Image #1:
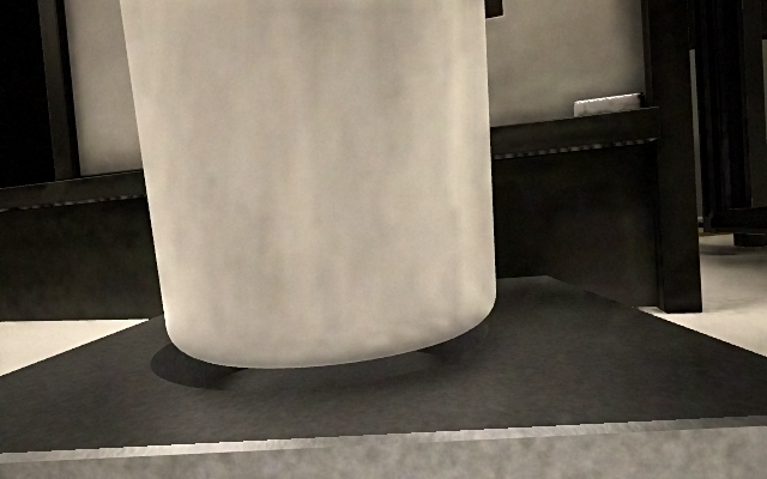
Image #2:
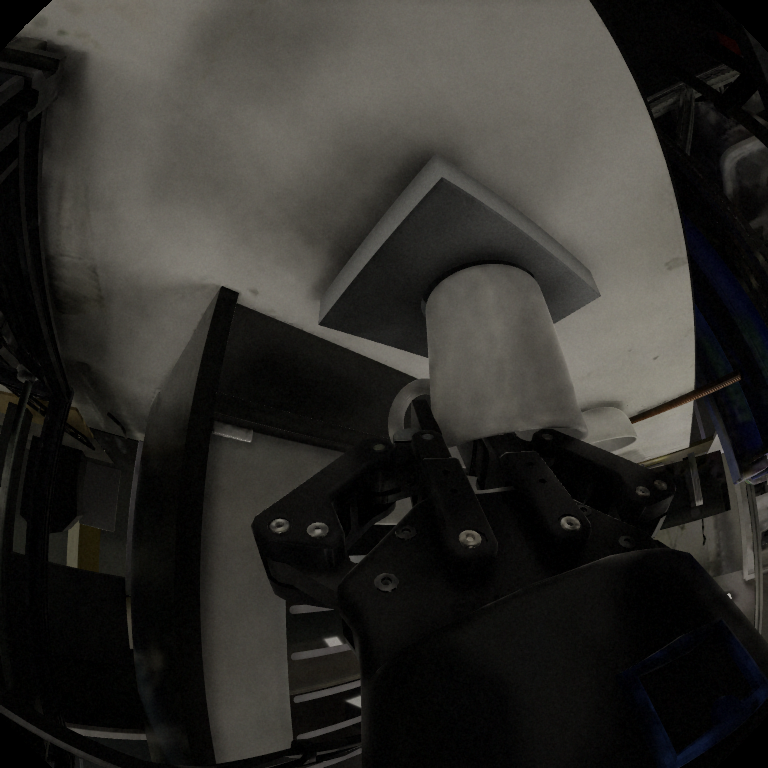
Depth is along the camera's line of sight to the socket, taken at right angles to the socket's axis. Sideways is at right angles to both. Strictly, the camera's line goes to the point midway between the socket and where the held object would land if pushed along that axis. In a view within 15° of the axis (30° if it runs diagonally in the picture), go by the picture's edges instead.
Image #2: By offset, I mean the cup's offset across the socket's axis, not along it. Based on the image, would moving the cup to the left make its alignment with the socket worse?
No

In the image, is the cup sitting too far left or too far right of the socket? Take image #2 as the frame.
Right

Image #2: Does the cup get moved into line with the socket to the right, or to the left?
left

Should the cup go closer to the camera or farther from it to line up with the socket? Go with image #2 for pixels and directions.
Farther
